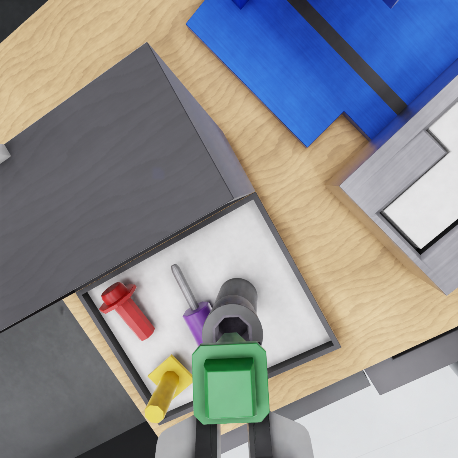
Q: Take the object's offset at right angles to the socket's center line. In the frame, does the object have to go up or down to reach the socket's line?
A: It has to go up in the frame.
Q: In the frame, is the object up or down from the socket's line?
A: It's down from the line in the frame.
